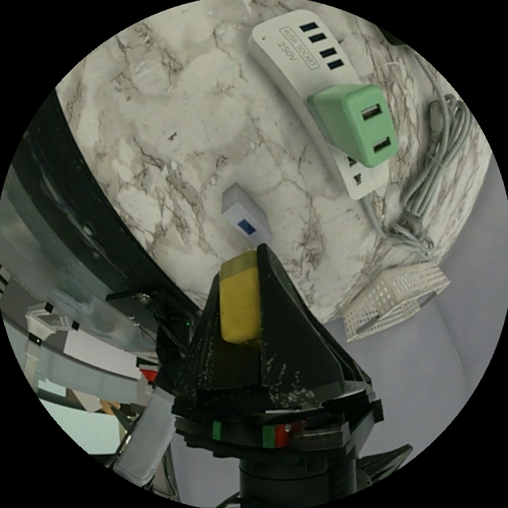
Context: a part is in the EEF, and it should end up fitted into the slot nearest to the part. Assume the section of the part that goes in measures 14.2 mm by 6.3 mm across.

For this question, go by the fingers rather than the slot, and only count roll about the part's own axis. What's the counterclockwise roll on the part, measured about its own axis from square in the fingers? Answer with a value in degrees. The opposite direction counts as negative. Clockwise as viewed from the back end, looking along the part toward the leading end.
-9
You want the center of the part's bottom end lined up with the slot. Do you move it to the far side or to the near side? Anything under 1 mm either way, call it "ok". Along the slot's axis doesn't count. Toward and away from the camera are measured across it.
near side
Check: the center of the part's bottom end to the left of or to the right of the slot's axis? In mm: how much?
0.7 mm left
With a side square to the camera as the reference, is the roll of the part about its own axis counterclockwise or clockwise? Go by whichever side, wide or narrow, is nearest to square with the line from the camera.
counterclockwise
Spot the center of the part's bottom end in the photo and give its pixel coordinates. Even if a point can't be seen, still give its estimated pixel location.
[249, 253]
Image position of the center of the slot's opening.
[247, 227]
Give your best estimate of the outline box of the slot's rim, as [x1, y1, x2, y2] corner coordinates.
[237, 219, 256, 235]
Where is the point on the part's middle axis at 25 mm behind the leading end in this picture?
[254, 283]
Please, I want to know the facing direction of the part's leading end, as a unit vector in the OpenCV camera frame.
[-0.12, -0.74, 0.66]
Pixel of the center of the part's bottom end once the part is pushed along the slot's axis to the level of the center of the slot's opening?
[246, 229]
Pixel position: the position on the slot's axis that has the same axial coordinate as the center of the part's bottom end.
[250, 251]
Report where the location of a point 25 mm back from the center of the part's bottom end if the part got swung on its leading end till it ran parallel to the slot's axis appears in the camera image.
[254, 282]
